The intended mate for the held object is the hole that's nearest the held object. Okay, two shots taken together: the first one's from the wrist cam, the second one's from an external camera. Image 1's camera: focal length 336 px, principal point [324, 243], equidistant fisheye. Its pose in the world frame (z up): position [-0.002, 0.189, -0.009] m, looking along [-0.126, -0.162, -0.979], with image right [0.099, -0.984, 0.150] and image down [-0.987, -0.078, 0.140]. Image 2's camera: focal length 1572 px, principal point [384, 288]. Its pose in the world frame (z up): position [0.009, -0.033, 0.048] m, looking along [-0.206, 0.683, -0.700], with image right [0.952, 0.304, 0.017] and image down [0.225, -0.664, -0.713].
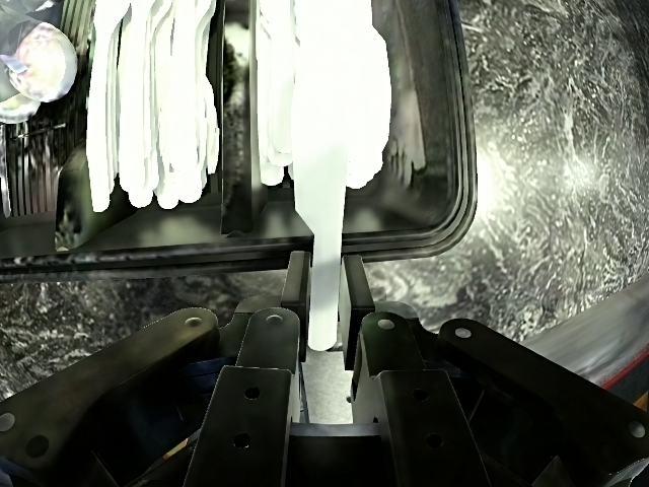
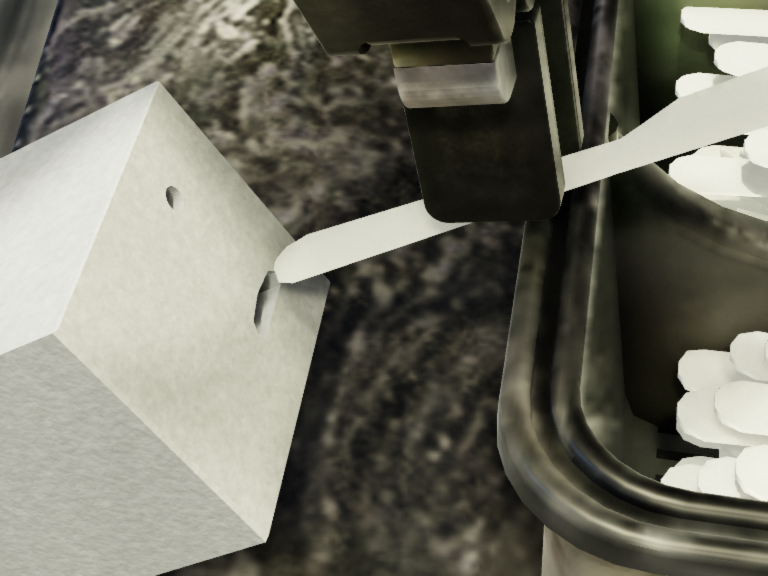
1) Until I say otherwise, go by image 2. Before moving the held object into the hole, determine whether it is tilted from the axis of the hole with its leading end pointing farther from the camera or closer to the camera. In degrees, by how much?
2.3° closer

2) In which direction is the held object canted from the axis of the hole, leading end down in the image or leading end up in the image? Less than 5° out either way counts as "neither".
neither

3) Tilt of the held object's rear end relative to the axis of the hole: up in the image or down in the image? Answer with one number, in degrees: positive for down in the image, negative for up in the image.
2.8

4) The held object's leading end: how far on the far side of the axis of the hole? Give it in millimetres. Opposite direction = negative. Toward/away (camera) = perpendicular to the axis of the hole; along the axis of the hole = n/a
7.1

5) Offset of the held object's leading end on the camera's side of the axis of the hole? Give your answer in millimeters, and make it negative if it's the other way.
-7.1

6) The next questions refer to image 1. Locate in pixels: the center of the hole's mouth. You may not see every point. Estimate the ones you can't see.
[340, 347]

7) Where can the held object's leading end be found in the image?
[322, 349]

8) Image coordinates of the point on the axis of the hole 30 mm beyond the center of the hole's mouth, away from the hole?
[345, 310]

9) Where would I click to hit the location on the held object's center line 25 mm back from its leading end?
[322, 317]

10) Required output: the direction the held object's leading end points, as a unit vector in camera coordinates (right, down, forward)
[-0.01, 0.77, 0.63]

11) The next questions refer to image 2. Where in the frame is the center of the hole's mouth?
[266, 300]

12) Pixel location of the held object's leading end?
[276, 266]

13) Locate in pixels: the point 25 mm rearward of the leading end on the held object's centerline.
[394, 226]

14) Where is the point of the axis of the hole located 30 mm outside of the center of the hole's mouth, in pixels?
[405, 246]

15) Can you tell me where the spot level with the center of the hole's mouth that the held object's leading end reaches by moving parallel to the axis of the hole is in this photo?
[274, 266]

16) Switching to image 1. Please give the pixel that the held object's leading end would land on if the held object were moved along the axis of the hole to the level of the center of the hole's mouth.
[322, 349]

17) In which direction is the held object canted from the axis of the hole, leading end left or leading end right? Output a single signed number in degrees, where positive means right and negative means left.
1.2

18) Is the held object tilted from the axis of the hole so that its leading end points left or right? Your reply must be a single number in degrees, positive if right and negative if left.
1.2
